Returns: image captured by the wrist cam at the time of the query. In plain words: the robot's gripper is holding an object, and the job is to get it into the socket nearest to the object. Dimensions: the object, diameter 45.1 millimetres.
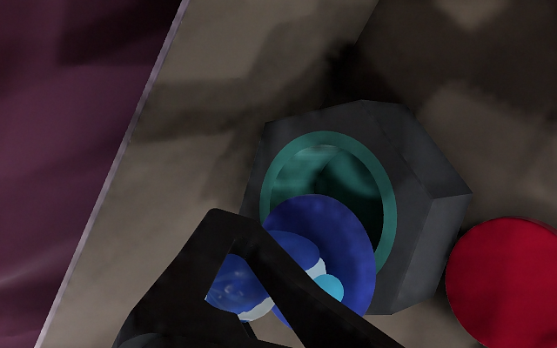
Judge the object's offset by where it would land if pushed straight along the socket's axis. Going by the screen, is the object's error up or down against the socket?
The error is down on the screen.
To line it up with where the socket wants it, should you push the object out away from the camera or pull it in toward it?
Push out
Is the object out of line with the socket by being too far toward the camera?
Yes
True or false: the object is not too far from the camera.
True
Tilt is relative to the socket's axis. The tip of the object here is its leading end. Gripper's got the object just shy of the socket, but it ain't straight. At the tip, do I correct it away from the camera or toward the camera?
Away
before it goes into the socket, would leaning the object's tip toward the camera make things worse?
yes
